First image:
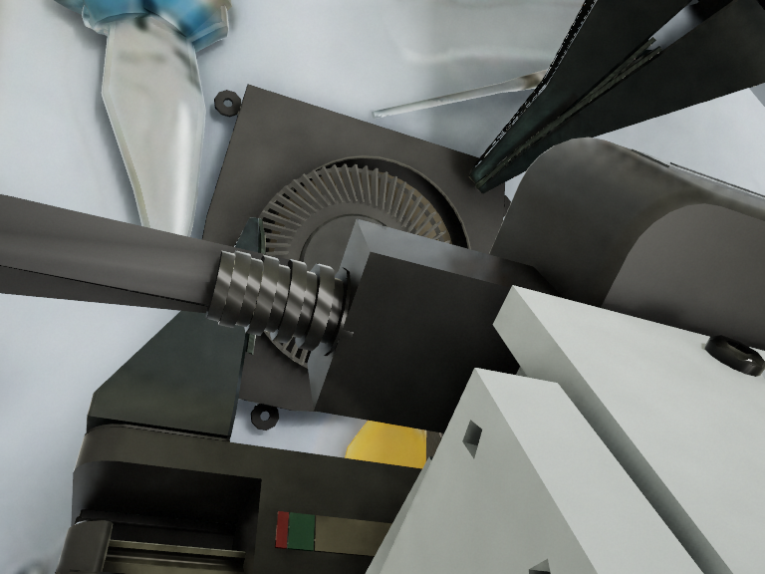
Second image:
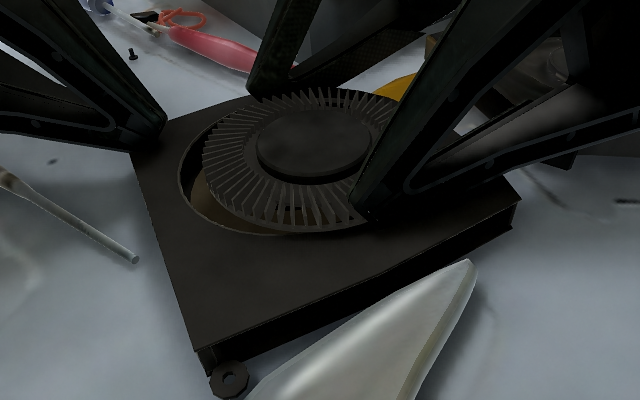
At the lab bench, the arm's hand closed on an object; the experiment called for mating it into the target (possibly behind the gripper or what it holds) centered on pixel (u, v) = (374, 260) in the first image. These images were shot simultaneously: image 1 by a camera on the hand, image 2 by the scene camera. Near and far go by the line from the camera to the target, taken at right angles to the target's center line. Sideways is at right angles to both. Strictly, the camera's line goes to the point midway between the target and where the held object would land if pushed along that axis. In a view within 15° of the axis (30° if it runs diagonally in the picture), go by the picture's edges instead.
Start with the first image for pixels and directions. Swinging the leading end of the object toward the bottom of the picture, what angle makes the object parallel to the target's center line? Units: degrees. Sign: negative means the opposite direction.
2
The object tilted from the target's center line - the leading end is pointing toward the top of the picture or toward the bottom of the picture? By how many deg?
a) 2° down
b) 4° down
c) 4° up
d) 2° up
d
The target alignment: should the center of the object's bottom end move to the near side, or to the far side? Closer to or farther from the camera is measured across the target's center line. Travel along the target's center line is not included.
Far side
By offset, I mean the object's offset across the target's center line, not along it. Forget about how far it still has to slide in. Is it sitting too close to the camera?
Yes
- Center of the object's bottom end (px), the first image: (351,271)
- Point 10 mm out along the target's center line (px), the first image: (384,254)
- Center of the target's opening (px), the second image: (288,155)
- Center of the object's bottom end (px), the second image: (314,154)
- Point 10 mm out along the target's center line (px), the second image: (284,125)
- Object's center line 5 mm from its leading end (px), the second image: (313,139)
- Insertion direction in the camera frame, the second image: [0.06, 0.73, 0.68]
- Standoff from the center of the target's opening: 2.2 mm
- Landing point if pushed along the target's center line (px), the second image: (315,161)
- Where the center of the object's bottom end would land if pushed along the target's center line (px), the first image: (349,272)
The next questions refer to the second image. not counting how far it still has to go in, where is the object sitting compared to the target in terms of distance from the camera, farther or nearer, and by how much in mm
nearer, 4.0 mm
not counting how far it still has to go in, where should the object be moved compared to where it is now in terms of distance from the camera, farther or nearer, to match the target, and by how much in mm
farther, 4.0 mm
